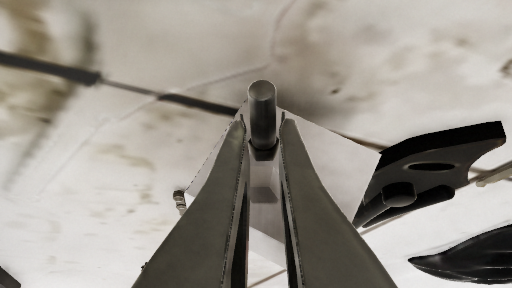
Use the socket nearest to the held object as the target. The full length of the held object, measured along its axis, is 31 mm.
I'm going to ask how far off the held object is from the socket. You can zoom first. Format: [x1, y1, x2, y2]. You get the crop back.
[200, 60, 390, 250]
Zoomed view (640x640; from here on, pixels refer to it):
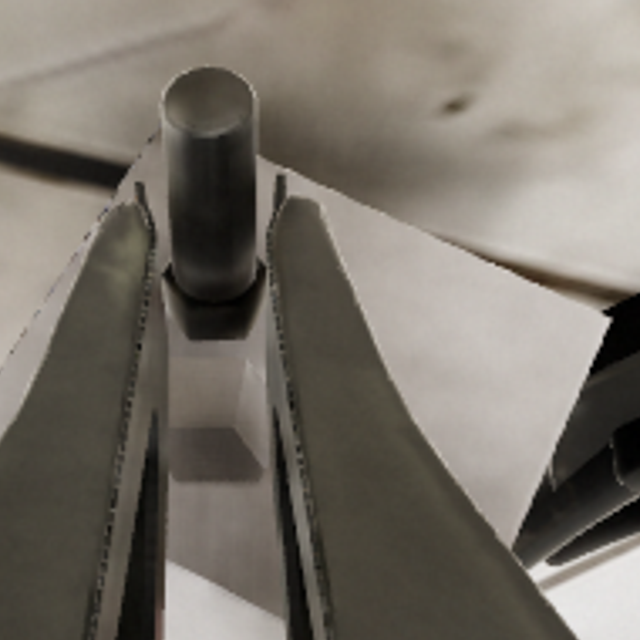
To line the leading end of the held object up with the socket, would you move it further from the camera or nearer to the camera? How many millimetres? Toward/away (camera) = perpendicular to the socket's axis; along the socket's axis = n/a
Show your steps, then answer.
Leading end at (216, 306), socket at (212, 419)
Gap along the axis ≈ 14.9 mm
Pushed straight in, it lands at (207, 369)
Its miss has a component of 48.7 px further from the camera
Scale that way ≈ 8.22 px/mm
Offset = 48.7 / 8.22 = 5.9 mm
So: 5.9 mm nearer
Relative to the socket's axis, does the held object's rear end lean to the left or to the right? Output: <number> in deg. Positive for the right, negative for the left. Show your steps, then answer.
Leading end at (216, 306)
30 mm back along its center line: (208, 108)
If it were straight, that would be at (239, 141)
The difference has a component of 35.9 px to the left
At about 11.52 px/mm, that's 35.9 / 11.52 = 3.1 mm
Its rear end leans asin(3.1 / 30) = 6° that way, so its leading end points to the right
So: -6
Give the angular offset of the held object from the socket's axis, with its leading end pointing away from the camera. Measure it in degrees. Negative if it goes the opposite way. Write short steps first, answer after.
If it were straight, the held object would be seen about 29° from end-on
It's seen about 35° from end-on
Its rear end leans 35 - 29 = 6° further from the camera, so its leading end points nearer to the camera
So: -6
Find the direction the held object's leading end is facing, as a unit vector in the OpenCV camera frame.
[0.04, 0.59, 0.81]
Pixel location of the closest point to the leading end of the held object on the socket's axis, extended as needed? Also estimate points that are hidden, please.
(222, 359)
